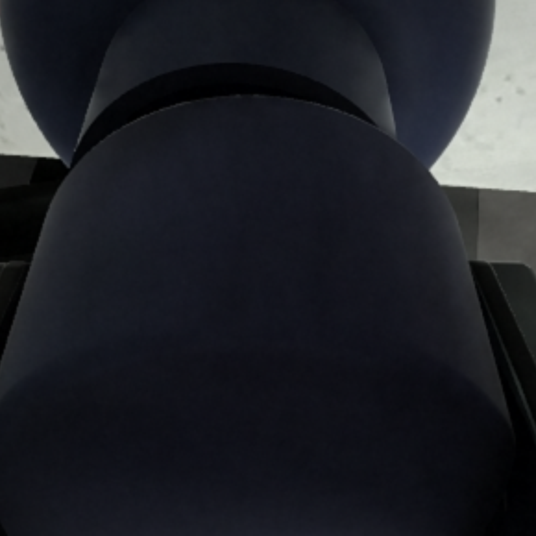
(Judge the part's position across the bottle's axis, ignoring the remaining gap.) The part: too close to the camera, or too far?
Too far
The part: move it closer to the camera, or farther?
Closer
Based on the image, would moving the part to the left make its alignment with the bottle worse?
No
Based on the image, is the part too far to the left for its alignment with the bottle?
No
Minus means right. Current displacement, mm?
-1.9 mm
